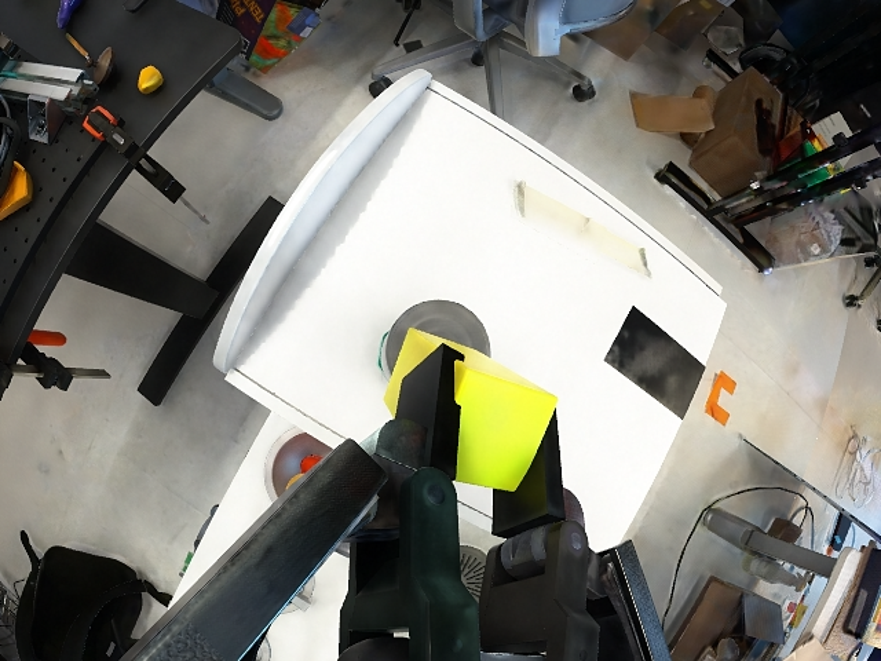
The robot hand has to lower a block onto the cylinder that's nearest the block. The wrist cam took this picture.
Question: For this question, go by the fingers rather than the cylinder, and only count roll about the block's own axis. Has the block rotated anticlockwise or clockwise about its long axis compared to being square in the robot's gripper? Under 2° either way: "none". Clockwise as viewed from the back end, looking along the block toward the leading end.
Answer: anticlockwise

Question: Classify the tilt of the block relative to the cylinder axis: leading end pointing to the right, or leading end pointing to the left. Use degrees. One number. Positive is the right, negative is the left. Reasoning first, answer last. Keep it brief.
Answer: Leading end at (430, 374)
50 mm back along its center line: (480, 422)
If it were straight, that would be at (456, 377)
The difference has a component of 25.9 px to the right
At about 3.57 px/mm, that's 25.9 / 3.57 = 7.3 mm
Its back end leans asin(7.3 / 50) = 8° that way, so its leading end points to the left
Final answer: -8

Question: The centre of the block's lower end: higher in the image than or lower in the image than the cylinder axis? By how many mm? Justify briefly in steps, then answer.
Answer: Leading end at (430, 374), cylinder at (437, 354)
Gap along the axis ≈ 8.8 mm
Pushed straight on, it lands at (427, 374)
Its miss has a component of 20.2 px toward the bottom of the picture
Scale that way ≈ 2.51 px/mm
Offset = 20.2 / 2.51 = 8.0 mm
Final answer: lower, 8.0 mm

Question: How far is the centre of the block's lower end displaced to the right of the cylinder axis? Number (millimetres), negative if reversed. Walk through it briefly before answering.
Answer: Leading end at (430, 374), cylinder at (437, 354)
Gap along the axis ≈ 8.8 mm
Pushed straight on, it lands at (427, 374)
Its miss has a component of 10.5 px to the left
Scale that way ≈ 2.48 px/mm
Offset = 10.5 / 2.48 = 4.2 mm
Final answer: -4.2

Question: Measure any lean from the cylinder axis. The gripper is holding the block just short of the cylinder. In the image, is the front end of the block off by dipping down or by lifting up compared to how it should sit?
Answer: up

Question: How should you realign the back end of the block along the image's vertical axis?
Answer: Tilt it up

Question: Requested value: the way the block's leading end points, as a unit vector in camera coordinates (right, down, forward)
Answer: [-0.30, -0.18, 0.94]

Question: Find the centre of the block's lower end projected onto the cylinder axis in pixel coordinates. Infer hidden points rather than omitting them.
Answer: (441, 353)
